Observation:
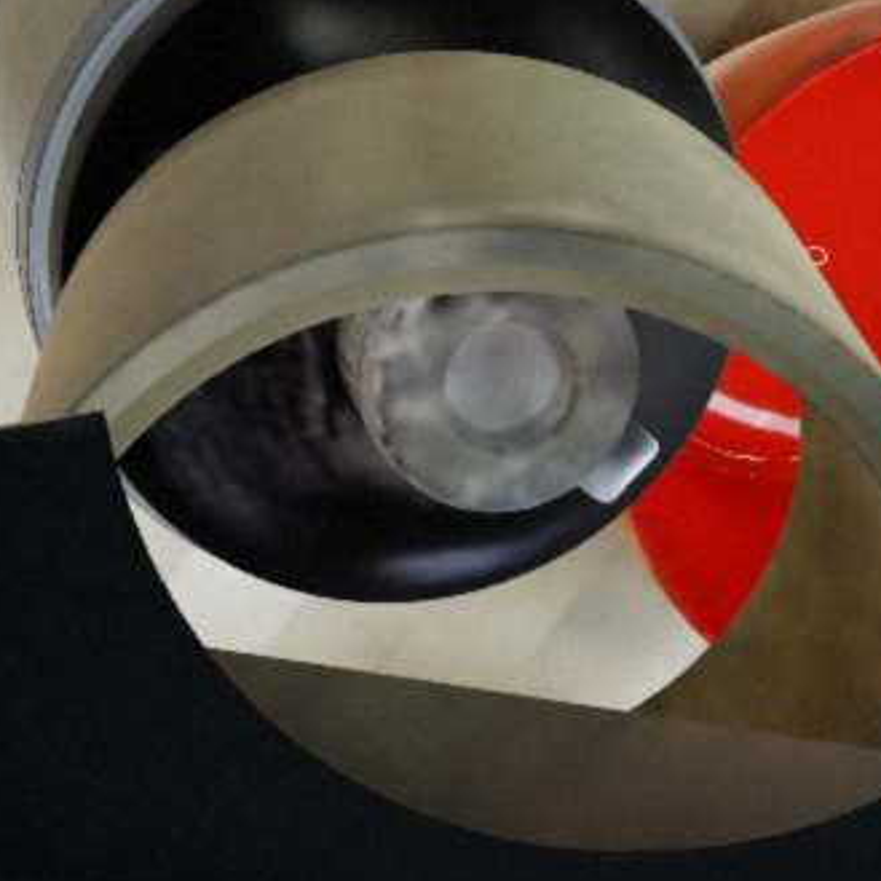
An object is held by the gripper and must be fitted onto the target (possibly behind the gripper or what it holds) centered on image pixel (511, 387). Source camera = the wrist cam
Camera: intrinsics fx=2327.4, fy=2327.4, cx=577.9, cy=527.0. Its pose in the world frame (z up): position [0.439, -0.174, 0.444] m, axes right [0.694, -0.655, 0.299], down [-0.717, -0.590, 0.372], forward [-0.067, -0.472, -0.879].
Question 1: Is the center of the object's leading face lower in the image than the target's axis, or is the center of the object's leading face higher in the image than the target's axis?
Lower
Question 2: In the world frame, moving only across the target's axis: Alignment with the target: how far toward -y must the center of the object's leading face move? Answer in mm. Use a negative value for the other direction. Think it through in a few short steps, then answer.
Move to the right ≈ 8.3 mm, along [0.73, -0.69, 0.00]
Move toward the bottom of the picture ≈ -0.8 mm, along [-0.69, -0.73, 0.00]
y: 8.3 × -0.69 + -0.8 × -0.73 = -5.1 mm
Answer: 5.1
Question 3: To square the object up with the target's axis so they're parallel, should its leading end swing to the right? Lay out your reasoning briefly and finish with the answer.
Leading end at [447, 451]
30 mm back along its center line: [476, 617]
If it were straight, that would be at [558, 602]
The difference has a component of 80.5 px to the left
At about 14.34 px/mm, that's 80.5 / 14.34 = 5.6 mm
Its back end leans asin(5.6 / 30) = 11° that way, so its leading end points to the right
Answer: No
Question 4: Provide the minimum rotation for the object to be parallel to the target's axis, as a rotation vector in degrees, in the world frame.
[7, 9, 0]
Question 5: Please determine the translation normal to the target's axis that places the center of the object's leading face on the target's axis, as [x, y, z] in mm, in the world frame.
[6.6, -5.2, 0.0]
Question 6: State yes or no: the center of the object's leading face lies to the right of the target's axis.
No
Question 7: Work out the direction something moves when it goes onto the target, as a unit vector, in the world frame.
[0.00, 0.00, -1.00]
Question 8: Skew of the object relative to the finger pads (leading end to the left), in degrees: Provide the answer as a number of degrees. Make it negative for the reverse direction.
2
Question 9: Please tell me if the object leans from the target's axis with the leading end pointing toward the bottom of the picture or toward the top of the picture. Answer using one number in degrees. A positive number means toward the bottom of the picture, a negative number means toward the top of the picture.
-1
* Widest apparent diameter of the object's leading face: 815 px
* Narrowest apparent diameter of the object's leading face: 746 px
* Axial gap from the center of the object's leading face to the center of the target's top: 10.9 mm
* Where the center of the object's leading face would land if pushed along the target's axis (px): [415, 406]
